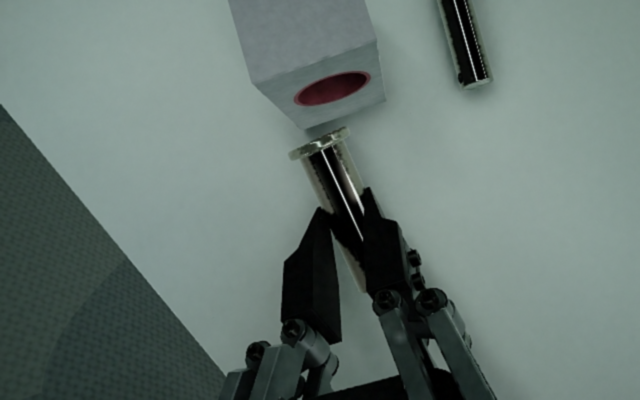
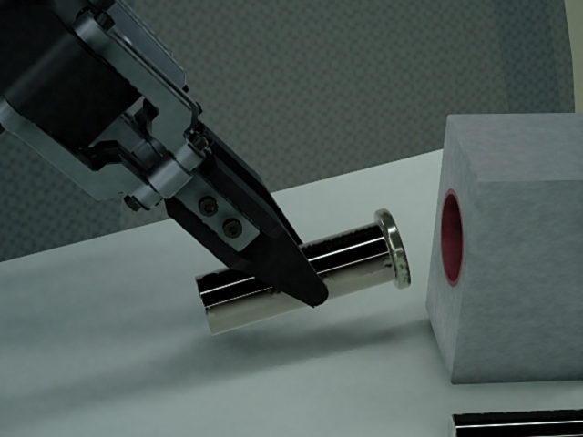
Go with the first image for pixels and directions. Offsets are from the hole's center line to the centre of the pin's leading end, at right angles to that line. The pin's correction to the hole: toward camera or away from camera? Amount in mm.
Toward camera, 12 mm.
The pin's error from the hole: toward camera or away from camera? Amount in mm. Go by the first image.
Away from camera, 12 mm.
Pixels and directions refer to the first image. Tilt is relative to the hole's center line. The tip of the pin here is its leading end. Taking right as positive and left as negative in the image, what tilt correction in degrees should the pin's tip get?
7°
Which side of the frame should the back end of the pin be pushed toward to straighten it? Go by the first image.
Left
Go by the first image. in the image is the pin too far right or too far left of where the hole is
too far left
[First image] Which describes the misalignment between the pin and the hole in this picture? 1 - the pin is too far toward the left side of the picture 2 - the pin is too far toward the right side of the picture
1
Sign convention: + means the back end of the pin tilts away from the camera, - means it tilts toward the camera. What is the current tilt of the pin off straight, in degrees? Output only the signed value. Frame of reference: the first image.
+14
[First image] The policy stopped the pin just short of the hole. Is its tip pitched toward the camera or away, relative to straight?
Its tip is pitched toward the camera.
